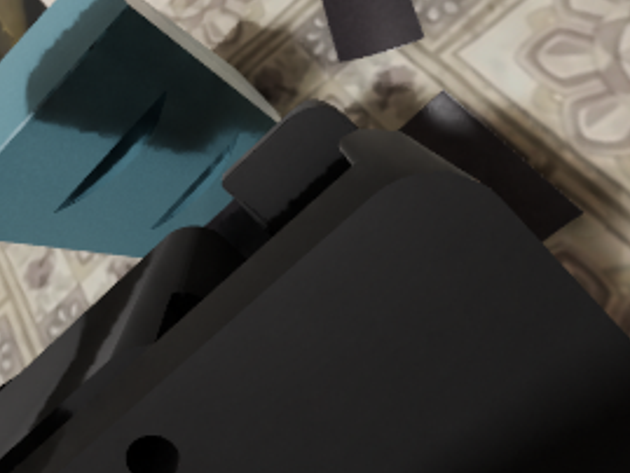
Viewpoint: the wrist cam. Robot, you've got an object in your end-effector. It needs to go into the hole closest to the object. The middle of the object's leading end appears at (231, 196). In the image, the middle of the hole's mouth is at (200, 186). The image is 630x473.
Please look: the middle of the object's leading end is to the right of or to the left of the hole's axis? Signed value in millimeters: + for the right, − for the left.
8

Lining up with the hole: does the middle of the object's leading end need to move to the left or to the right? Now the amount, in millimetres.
Left, 8 mm

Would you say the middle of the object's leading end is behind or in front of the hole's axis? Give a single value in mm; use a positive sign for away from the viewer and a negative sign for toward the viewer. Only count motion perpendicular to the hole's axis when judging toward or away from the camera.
-1

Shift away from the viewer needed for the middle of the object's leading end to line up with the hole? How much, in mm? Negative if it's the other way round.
1

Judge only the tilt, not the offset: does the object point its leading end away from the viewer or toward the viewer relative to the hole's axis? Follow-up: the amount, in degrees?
Toward, 7°
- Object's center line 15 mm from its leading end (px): (254, 226)
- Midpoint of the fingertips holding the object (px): (250, 226)
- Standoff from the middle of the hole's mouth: 13 mm
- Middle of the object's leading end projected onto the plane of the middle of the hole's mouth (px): (215, 173)
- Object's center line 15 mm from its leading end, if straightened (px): (252, 225)
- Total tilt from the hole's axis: 7°
